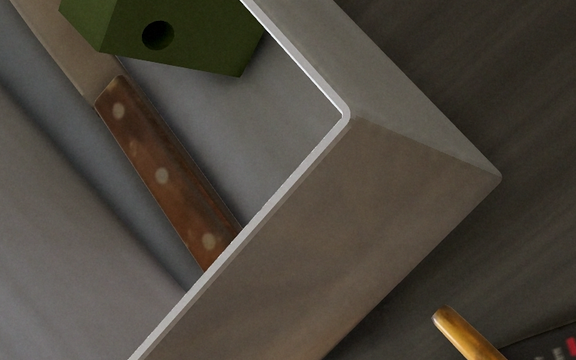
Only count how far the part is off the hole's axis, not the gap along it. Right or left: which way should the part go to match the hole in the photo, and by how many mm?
Left, 3.9 mm

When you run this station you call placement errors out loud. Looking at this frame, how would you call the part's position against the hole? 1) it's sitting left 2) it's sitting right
2

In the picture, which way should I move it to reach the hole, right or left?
left

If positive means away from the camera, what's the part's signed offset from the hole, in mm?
+1.9 mm

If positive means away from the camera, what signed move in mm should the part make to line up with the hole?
-1.9 mm

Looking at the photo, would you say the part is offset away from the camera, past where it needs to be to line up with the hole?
Yes
